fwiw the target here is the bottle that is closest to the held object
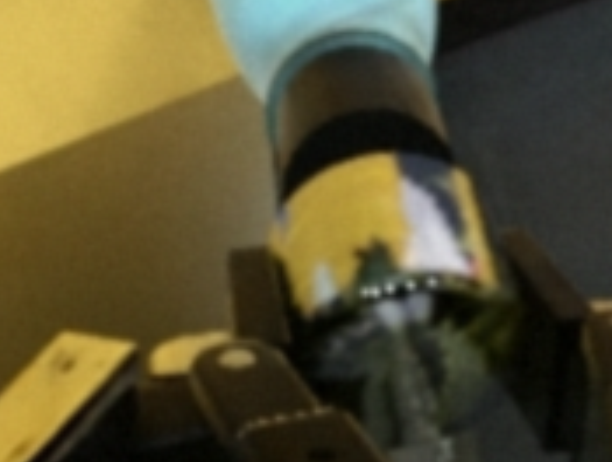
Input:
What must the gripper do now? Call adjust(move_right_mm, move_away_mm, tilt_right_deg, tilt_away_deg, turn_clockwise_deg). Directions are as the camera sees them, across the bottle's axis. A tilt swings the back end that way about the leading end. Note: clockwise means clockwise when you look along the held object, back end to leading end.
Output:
adjust(0.3, 2.0, 0, -6, 0)
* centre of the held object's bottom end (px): [381, 244]
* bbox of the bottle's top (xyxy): [281, 108, 457, 259]
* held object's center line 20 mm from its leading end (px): [399, 329]
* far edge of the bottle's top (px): [386, 258]
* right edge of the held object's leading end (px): [492, 219]
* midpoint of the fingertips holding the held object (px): [379, 288]
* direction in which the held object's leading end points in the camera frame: [0.02, -0.61, 0.79]
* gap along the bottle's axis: 21.3 mm
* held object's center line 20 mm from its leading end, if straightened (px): [397, 319]
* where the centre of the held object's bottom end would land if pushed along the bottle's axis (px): [367, 179]
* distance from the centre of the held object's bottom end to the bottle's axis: 2.0 mm
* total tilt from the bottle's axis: 6 degrees
